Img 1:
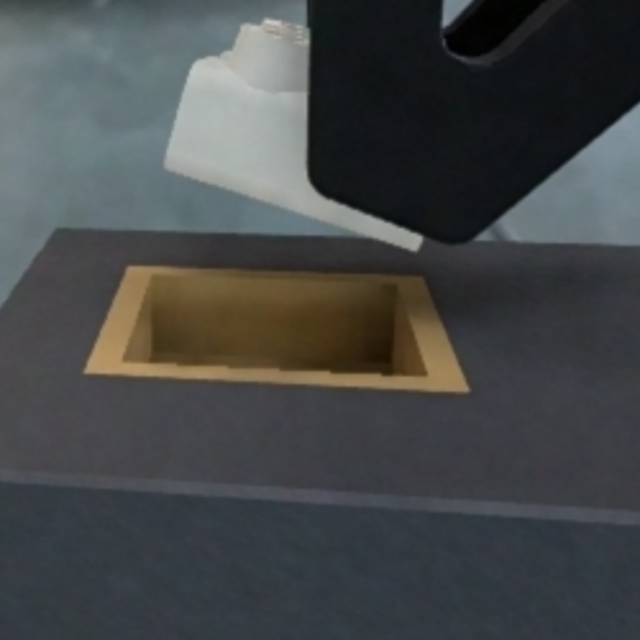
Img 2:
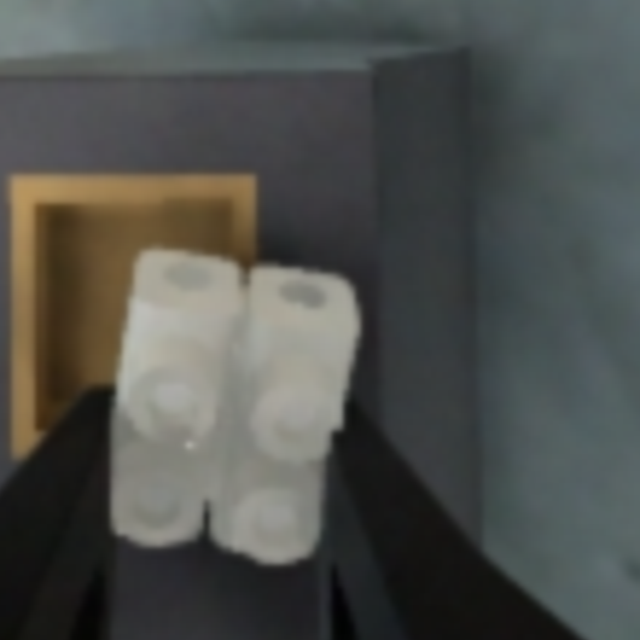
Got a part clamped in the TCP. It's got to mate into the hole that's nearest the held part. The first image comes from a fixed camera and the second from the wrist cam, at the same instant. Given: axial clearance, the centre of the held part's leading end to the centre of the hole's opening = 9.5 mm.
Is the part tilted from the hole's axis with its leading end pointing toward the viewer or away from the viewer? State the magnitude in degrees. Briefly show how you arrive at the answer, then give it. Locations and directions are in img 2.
If it were straight, the part would be seen about 18° from end-on
It's seen about 33° from end-on
Its back end leans 33 - 18 = 15° away from the viewer, so its leading end points toward the viewer
Final answer: Toward, 15°
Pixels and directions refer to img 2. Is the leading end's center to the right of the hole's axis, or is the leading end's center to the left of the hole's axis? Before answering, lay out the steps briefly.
Leading end at (225, 368), hole at (134, 315)
Gap along the axis ≈ 9.5 mm
Pushed straight in, it lands at (227, 339)
Its miss has a component of 95.8 px to the right
Scale that way ≈ 9.23 px/mm
Offset = 95.8 / 9.23 = 10.4 mm
Final answer: Right
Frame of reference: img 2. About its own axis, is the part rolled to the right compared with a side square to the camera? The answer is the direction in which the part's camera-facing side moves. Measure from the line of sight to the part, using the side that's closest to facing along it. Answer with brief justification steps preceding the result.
Across its leading end, its midline runs from (124, 353) to (326, 383)
Square to the camera, that would run from (123, 367) to (328, 369)
So it's rolled about 9° to the right
Final answer: Yes
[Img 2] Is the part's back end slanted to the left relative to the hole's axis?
No
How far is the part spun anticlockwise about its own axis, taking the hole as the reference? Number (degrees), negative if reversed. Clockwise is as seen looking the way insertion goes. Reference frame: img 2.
-10
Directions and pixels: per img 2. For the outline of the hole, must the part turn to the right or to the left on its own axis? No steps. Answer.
Left
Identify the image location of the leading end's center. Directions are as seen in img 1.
(301, 191)
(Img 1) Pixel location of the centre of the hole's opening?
(271, 319)
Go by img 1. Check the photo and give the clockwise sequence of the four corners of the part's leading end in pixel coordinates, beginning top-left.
(161, 173), (211, 140), (423, 208), (415, 257)
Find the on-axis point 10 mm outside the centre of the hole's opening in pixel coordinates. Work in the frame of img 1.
(275, 214)
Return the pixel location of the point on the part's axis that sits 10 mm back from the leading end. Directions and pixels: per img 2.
(225, 432)
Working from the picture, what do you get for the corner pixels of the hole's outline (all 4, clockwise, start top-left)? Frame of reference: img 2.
(32, 201), (233, 200), (236, 431), (34, 431)
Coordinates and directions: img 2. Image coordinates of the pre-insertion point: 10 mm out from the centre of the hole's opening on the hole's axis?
(124, 344)
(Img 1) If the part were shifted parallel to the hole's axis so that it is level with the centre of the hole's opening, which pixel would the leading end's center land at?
(297, 282)
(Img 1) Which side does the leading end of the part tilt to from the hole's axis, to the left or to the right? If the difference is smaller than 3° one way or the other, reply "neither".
Left
